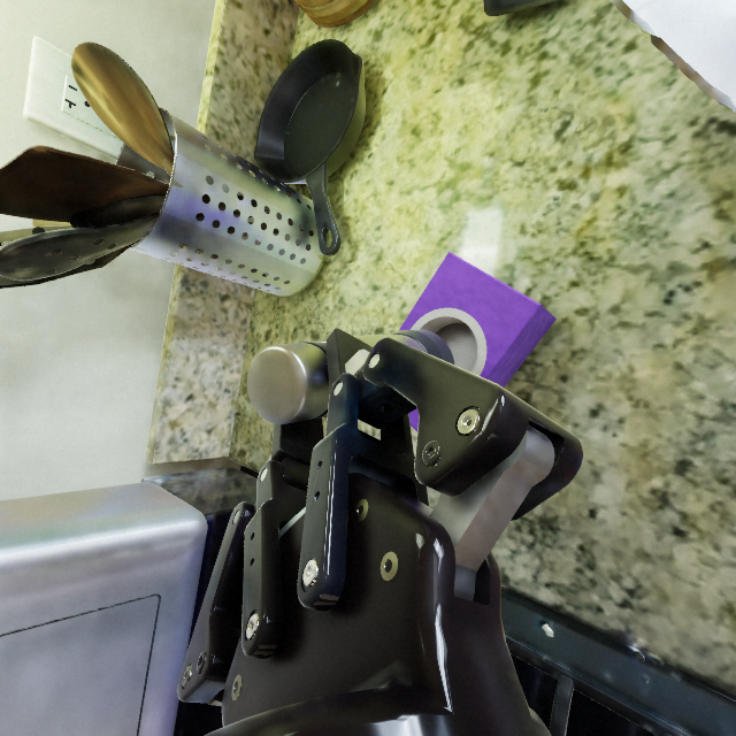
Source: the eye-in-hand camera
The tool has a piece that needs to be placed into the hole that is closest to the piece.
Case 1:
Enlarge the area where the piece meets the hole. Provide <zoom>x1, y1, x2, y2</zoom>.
<zoom>130, 140, 520, 530</zoom>
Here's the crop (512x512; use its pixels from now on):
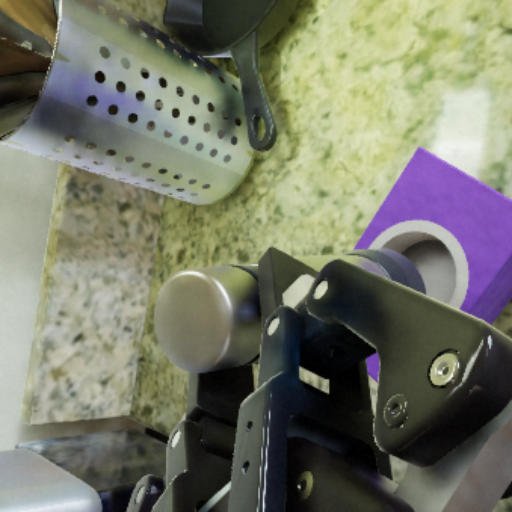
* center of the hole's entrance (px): (409, 279)
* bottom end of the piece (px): (379, 298)
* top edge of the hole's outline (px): (421, 231)
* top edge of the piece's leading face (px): (389, 249)
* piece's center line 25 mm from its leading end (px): (359, 300)
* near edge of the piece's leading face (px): (426, 309)
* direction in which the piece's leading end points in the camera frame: [0.50, -0.05, 0.86]
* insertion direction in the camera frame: [0.59, 0.09, 0.80]
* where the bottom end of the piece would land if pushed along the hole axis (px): (407, 303)
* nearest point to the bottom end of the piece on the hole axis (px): (381, 271)
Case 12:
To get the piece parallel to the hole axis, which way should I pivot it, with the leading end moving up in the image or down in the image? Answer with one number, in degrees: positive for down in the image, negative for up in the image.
6.5
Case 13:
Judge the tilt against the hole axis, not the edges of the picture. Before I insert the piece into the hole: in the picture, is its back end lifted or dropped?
Dropped
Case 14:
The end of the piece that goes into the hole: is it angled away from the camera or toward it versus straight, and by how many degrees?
Away from the camera, 7.8°
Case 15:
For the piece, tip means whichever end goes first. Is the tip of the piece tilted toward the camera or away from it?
away
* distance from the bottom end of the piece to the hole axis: 1.4 cm
